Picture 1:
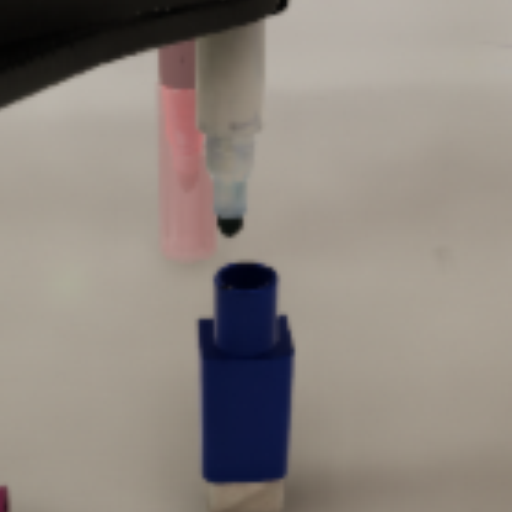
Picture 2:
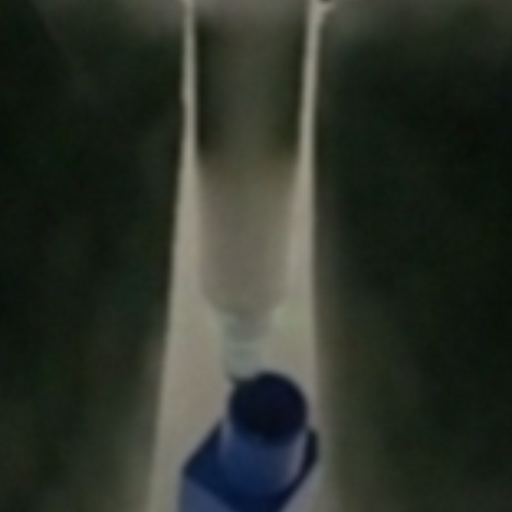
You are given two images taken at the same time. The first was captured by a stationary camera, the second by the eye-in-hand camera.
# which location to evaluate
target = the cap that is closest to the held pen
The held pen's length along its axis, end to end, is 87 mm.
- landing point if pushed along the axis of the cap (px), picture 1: (230, 268)
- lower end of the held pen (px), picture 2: (241, 380)
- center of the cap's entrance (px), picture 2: (268, 406)
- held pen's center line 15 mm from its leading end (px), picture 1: (230, 132)
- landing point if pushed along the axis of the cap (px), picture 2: (238, 407)

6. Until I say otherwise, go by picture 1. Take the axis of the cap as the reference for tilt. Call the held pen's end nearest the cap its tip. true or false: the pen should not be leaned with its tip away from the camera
false

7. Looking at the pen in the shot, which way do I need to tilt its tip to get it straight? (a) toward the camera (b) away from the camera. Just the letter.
b

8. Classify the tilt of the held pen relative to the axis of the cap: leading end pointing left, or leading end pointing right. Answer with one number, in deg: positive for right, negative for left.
-1
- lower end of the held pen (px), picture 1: (230, 235)

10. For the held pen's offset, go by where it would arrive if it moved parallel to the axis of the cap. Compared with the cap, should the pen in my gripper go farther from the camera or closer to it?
It should go closer to the camera.
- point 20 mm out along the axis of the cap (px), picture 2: (287, 292)
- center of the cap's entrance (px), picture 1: (246, 276)
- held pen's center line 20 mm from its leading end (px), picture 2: (245, 246)

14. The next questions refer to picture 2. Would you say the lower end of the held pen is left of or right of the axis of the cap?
left
